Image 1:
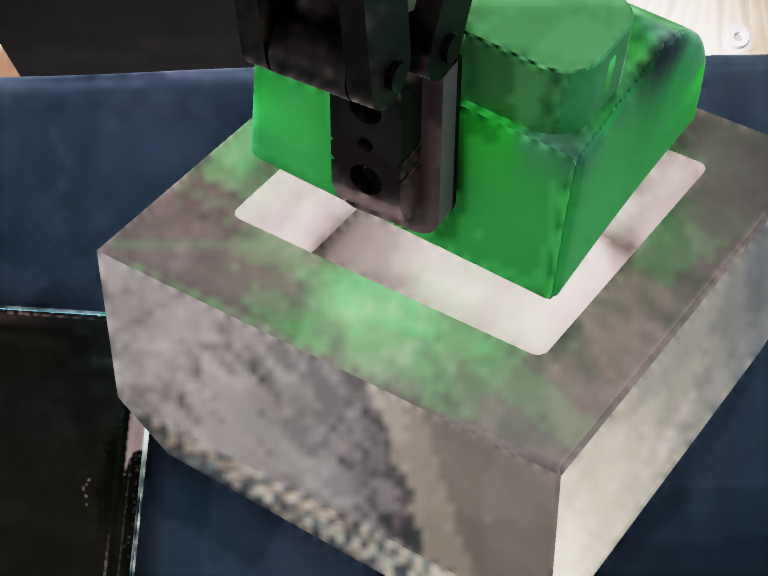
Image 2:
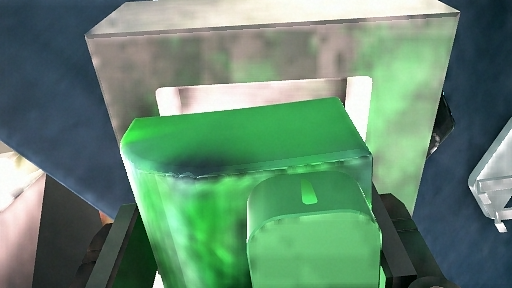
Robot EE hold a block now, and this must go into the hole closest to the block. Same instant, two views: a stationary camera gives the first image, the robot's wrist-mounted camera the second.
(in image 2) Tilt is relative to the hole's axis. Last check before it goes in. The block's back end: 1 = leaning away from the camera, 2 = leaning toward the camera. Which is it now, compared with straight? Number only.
2
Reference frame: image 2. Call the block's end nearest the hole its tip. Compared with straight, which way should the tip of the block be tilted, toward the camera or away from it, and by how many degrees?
Toward the camera, 6.3°
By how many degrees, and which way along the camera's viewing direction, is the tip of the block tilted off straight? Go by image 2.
6.3° away from the camera
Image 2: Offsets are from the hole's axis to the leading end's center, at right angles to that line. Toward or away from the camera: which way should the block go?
Toward the camera
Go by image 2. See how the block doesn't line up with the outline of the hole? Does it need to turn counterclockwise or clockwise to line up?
clockwise
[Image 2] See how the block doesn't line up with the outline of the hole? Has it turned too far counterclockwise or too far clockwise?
counterclockwise
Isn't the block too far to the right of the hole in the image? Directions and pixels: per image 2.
No
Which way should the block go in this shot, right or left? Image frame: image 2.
It should go right.
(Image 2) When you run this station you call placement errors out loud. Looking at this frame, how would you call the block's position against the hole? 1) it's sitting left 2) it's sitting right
1
